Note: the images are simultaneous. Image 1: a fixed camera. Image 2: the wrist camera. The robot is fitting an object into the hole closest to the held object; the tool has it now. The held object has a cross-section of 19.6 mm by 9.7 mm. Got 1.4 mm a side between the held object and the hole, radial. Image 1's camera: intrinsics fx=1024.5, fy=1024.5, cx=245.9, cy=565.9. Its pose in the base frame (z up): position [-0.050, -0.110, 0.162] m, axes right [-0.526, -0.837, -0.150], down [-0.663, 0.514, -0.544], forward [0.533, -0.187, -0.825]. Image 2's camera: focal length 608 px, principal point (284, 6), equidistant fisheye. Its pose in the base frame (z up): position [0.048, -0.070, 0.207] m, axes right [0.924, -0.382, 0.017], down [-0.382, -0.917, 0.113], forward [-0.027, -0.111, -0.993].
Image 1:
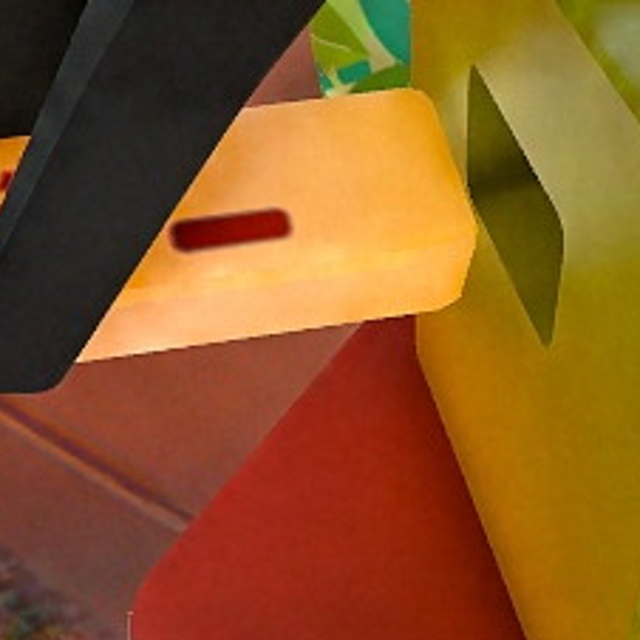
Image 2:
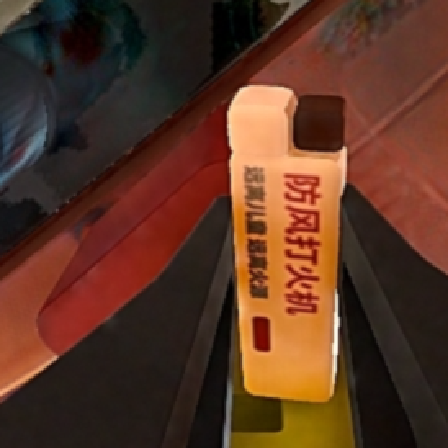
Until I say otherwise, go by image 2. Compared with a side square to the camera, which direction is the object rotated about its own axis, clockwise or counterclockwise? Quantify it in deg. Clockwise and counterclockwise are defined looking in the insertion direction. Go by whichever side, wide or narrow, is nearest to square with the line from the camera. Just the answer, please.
Clockwise, 9°

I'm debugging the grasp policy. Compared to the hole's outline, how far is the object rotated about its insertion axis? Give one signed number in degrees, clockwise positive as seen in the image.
10°

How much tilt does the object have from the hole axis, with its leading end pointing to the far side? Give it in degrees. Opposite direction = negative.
7

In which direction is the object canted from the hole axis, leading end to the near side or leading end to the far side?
Far side

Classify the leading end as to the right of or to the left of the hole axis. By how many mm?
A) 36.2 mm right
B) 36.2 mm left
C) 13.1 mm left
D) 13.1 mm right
D

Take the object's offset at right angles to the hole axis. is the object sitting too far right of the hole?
yes

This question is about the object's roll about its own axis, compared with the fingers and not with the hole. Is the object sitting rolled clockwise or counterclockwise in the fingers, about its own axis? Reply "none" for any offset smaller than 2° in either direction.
Clockwise

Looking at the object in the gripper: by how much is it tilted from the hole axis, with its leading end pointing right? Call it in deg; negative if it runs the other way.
1

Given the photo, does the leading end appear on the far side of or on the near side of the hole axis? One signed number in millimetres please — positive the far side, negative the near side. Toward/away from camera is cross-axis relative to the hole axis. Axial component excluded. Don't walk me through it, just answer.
7.4

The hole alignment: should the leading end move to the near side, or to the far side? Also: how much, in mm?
Near side, 7.4 mm
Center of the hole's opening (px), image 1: (508, 204)
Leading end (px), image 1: (448, 195)
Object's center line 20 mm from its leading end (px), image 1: (236, 224)
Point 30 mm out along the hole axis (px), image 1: (142, 293)
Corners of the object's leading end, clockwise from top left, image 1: (432, 80), (488, 235), (465, 308), (415, 161)
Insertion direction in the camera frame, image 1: [0.97, -0.23, -0.03]
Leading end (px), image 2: (290, 386)
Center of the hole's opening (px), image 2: (232, 412)
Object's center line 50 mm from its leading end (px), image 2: (289, 208)
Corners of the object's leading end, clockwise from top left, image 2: (253, 366), (334, 375), (329, 405), (245, 396)
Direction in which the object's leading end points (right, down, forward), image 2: [0.01, 0.97, 0.24]
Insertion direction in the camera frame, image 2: [0.01, 0.99, 0.11]
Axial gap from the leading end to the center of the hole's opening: 1.1 mm
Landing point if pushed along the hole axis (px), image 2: (290, 389)
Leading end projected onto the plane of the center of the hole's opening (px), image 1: (460, 192)

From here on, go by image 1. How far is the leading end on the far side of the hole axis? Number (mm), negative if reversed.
14.9

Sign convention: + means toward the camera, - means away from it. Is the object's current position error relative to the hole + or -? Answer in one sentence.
The error is -.

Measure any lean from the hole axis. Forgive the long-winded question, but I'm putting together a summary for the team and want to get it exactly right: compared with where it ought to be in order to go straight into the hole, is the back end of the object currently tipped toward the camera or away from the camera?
Toward

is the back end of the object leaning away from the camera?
no
